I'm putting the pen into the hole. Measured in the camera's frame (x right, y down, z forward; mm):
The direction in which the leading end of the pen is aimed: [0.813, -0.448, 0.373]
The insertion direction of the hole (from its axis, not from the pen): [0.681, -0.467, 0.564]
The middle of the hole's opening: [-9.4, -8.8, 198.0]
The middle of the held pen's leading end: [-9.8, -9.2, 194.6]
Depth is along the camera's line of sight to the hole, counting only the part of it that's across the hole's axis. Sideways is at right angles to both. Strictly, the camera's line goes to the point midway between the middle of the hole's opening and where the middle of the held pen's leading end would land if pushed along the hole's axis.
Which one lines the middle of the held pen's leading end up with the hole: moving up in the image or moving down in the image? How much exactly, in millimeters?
Down, 0.8 mm
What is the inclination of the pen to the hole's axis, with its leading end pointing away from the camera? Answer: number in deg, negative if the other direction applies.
-13
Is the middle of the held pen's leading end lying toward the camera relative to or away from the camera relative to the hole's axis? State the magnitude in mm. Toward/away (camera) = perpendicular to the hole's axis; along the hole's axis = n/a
Toward, 2.7 mm
